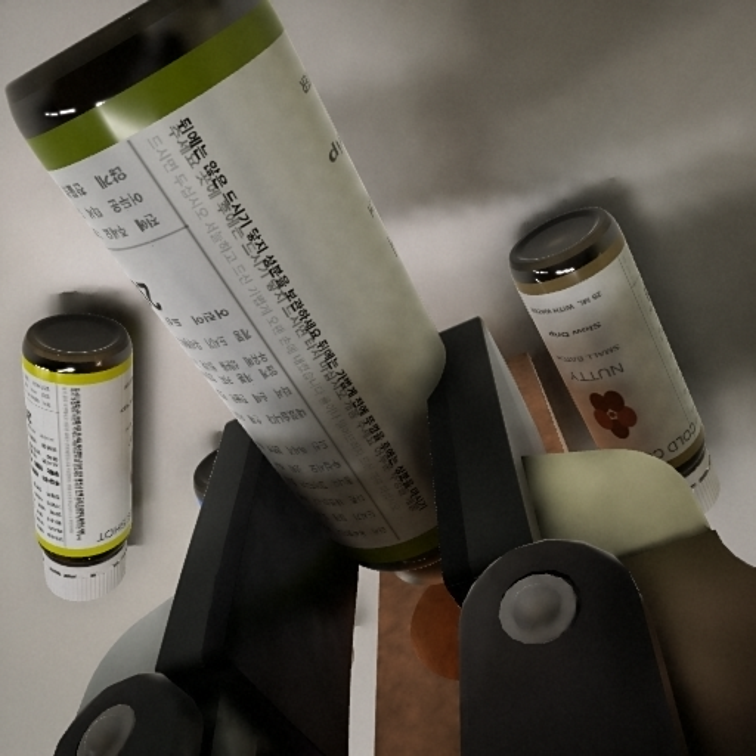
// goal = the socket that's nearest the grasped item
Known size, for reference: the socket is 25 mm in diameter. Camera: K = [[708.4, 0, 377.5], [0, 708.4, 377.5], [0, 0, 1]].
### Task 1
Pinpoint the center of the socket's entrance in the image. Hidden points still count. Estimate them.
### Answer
(482, 610)
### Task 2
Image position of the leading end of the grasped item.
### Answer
(439, 534)
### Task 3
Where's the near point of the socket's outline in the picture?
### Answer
(513, 668)
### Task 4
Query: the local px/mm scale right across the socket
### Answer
6.3
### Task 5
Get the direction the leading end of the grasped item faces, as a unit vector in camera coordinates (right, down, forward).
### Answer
[0.43, 0.73, 0.53]
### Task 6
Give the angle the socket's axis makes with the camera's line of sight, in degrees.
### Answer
45
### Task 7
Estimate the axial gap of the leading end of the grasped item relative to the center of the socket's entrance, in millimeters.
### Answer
23.5
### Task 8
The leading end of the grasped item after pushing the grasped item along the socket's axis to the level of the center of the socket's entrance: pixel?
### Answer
(500, 644)
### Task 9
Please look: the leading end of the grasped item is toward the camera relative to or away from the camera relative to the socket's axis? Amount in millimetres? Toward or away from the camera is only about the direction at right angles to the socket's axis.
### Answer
7.6 mm toward
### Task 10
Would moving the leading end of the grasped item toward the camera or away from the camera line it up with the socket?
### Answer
Away
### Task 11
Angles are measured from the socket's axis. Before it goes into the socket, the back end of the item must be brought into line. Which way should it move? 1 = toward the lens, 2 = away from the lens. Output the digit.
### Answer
2
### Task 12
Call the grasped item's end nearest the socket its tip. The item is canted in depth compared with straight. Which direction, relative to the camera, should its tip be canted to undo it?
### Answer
Toward the camera
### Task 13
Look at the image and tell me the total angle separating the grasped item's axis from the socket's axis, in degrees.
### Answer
7
